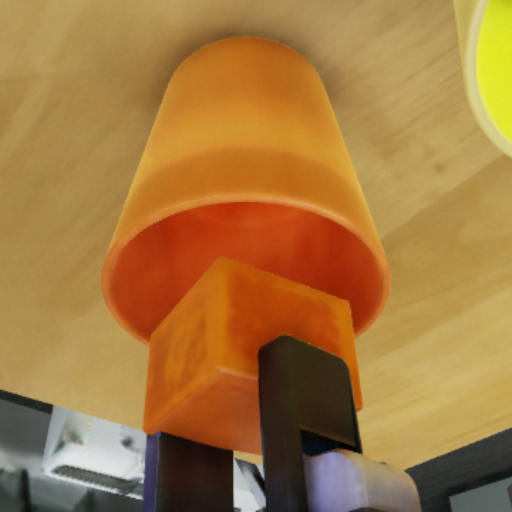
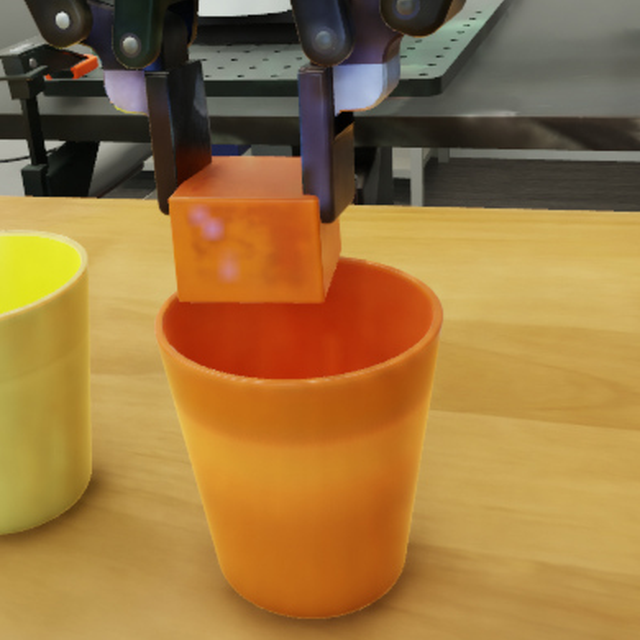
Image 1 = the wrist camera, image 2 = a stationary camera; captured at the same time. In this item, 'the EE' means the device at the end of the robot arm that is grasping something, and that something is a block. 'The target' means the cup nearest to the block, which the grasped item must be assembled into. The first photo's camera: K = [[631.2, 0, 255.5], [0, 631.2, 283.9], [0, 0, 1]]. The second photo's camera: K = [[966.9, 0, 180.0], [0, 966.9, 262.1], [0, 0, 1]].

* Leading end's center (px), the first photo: (246, 317)
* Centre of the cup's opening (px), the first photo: (246, 297)
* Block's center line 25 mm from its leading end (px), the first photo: (250, 410)
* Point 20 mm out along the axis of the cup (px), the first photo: (246, 361)
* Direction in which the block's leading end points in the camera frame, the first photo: [-0.04, -0.80, 0.60]
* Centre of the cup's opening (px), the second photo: (295, 311)
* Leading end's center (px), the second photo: (263, 276)
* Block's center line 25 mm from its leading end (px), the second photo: (256, 185)
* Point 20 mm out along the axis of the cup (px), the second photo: (291, 243)
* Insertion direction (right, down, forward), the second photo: [0.11, 0.92, 0.38]
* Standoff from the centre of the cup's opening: 12 mm
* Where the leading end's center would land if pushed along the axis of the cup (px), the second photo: (266, 318)
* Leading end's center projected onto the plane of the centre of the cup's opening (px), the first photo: (246, 278)
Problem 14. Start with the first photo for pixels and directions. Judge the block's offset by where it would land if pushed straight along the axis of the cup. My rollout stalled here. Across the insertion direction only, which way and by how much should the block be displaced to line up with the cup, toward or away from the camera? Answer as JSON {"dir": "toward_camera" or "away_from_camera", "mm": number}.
{"dir": "away_from_camera", "mm": 8}
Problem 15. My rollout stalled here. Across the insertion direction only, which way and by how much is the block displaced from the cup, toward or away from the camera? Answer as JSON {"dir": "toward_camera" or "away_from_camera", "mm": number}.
{"dir": "toward_camera", "mm": 8}
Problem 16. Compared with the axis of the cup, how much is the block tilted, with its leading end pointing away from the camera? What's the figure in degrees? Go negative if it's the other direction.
-1
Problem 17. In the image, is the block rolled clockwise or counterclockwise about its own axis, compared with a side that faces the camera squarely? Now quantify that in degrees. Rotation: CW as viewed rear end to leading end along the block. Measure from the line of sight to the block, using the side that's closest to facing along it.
Clockwise, 33°
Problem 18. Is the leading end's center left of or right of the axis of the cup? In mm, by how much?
0 mm
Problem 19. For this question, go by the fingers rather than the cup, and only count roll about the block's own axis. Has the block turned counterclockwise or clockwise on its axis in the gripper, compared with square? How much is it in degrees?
Counterclockwise, 10°
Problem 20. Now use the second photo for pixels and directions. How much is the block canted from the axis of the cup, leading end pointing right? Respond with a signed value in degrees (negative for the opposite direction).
0
